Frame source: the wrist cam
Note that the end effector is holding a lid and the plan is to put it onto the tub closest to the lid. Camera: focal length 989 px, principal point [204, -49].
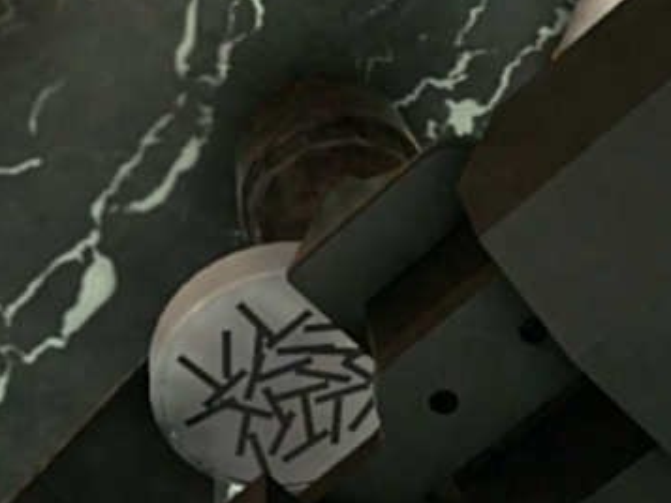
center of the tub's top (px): [342, 221]
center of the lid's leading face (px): [284, 353]
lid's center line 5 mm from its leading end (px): [287, 373]
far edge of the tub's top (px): [358, 298]
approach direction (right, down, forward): [-0.03, -0.29, 0.96]
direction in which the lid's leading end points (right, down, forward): [-0.06, -0.34, 0.94]
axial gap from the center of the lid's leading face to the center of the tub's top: 48 mm
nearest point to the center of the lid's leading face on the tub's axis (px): [385, 368]
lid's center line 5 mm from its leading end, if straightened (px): [287, 372]
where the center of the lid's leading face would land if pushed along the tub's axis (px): [260, 208]
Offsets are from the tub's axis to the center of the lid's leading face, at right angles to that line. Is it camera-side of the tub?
Yes.
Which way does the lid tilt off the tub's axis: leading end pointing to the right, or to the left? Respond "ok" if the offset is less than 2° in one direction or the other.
ok
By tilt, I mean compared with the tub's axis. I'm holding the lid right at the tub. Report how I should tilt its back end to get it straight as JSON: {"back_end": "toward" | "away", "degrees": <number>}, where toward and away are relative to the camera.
{"back_end": "toward", "degrees": 2.9}
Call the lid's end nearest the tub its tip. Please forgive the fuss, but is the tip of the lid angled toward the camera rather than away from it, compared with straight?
Yes
